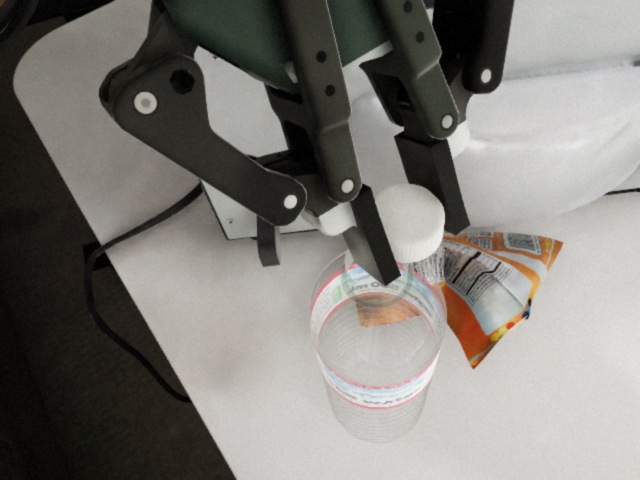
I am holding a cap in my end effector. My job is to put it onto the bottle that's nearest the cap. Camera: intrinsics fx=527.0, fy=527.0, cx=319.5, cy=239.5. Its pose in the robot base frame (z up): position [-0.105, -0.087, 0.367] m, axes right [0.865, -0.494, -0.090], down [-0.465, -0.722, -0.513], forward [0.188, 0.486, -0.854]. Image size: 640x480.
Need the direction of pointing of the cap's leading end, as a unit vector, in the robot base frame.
[0.01, -0.01, -1.00]

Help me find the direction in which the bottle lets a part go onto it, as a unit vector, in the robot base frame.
[0.00, 0.00, -1.00]

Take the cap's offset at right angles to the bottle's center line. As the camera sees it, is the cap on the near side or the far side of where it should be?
the far side

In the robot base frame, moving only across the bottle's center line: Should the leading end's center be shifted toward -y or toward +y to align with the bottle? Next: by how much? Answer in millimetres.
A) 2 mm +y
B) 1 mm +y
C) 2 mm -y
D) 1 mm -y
C

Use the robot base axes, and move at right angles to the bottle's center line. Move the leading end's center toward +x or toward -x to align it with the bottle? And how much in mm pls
-x, 14 mm

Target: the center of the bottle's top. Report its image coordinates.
(376,274)

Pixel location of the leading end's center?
(404,229)

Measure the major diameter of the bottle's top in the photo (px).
73 px

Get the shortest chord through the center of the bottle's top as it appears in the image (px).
64 px

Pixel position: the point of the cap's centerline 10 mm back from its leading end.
(405,214)

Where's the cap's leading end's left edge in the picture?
(367,228)

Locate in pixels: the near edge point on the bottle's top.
(374,307)

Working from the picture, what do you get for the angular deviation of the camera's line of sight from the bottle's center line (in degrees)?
27.2°

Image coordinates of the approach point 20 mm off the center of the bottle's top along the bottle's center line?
(376,248)

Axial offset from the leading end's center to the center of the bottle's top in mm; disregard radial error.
18 mm

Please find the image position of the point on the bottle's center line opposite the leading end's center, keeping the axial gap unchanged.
(376,251)

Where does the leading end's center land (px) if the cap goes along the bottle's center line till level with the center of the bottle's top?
(402,253)

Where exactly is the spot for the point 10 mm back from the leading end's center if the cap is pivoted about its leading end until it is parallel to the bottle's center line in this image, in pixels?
(406,214)
